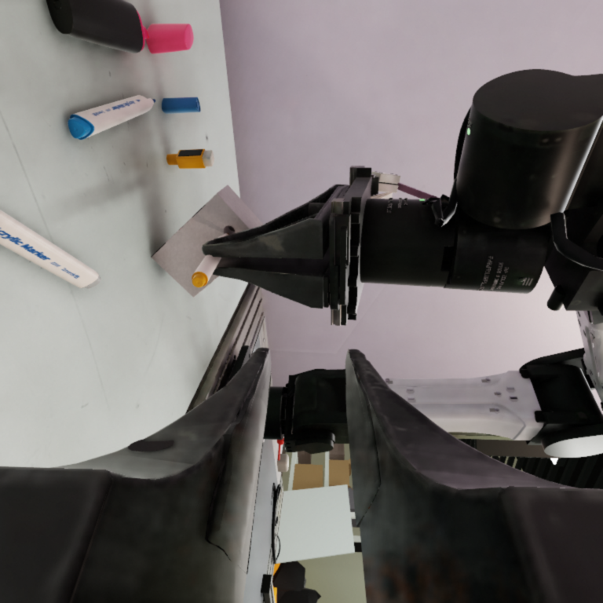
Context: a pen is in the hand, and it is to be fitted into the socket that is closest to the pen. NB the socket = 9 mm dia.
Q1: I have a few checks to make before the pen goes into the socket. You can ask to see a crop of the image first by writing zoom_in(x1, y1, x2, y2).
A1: zoom_in(170, 200, 270, 300)
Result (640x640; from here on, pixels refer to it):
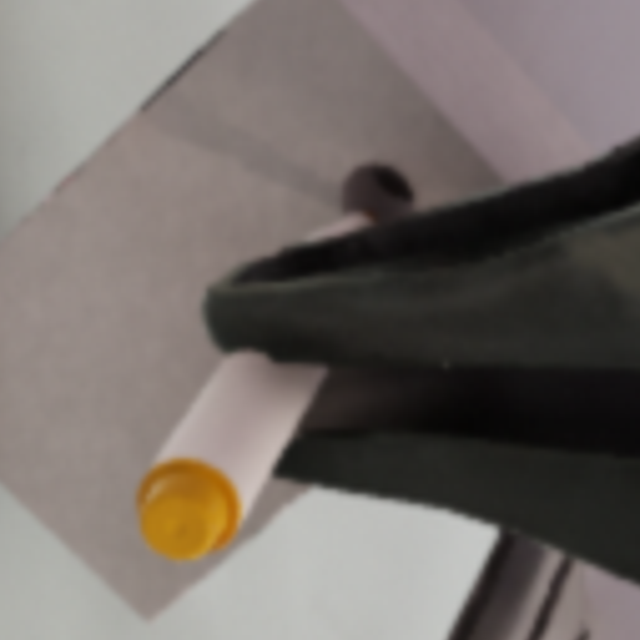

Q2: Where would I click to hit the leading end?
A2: (368, 217)

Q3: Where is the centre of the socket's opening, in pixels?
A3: (377, 200)

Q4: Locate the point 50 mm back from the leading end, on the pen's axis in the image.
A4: (274, 369)

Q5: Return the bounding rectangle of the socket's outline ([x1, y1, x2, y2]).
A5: [340, 163, 415, 236]

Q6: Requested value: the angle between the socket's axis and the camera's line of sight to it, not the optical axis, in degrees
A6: 23 degrees

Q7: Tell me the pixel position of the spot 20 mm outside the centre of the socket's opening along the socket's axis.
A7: (334, 254)

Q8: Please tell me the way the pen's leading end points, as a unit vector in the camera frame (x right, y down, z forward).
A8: [0.02, -0.46, 0.89]

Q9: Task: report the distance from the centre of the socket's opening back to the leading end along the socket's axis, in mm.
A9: 1 mm

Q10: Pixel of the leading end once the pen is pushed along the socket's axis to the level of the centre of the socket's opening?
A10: (369, 216)

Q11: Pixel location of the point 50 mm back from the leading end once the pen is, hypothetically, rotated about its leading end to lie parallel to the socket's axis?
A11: (246, 369)

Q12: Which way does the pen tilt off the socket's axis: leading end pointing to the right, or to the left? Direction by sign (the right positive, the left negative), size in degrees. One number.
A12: -3

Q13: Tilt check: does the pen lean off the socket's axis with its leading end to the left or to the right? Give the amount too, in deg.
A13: Left, 3 degrees
